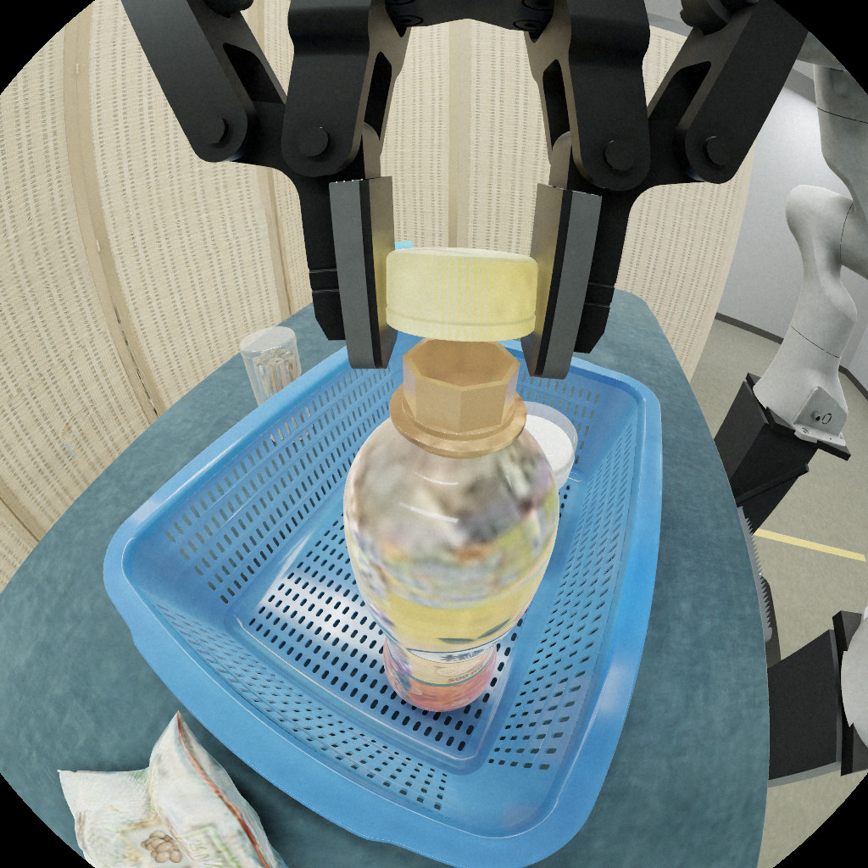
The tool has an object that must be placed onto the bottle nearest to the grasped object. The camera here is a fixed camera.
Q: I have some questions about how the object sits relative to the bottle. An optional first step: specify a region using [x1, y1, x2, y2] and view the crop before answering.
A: [330, 190, 590, 450]
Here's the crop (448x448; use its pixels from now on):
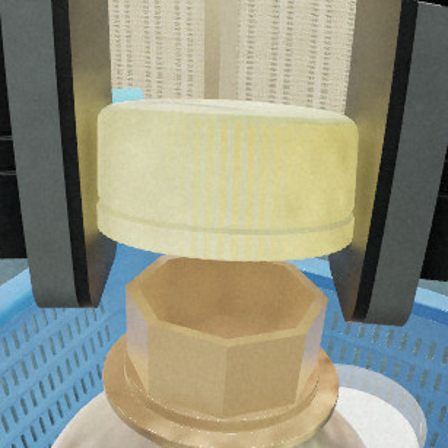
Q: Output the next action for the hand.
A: Tilt the object's top 9° nearer to the camera, pivoting on its lower end. Shift the object 2 mm nearer to the camera. Then slide it straight on.
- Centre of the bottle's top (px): (226, 290)
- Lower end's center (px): (225, 224)
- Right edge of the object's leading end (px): (350, 233)
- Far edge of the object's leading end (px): (227, 198)
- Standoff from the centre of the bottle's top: 8 mm
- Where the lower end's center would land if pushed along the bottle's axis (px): (221, 283)
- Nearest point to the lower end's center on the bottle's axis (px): (231, 230)
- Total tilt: 9°
